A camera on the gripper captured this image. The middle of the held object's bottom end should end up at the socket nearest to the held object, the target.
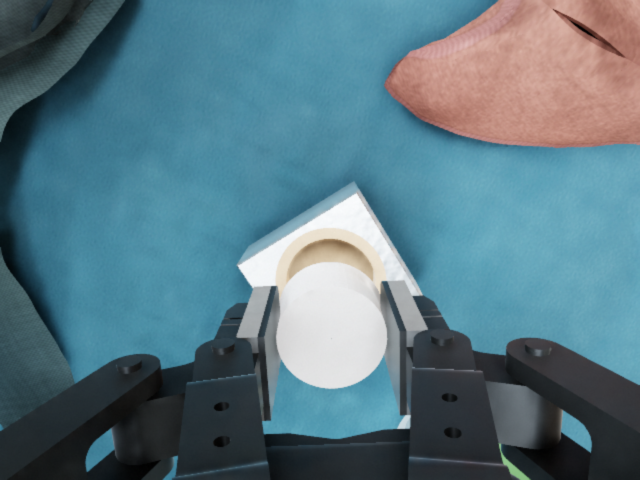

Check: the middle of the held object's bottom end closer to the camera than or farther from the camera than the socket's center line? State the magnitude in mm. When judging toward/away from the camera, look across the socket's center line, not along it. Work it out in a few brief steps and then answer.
Leading end at (331, 313), socket at (330, 282)
Gap along the axis ≈ 35.7 mm
Pushed straight in, it lands at (331, 277)
Its miss has a component of 4.9 px closer to the camera
Scale that way ≈ 2.56 px/mm
Offset = 4.9 / 2.56 = 1.9 mm
So: 1.9 mm closer
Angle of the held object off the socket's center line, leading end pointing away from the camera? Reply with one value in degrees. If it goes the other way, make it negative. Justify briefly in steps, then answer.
If it were straight, the held object would be seen about 21° from end-on
It's seen about 22° from end-on
Its back end leans 22 - 21 = 1° farther from the camera, so its leading end points closer to the camera
So: -1
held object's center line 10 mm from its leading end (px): (331, 326)
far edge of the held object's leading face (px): (330, 362)
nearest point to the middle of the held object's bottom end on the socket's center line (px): (329, 319)
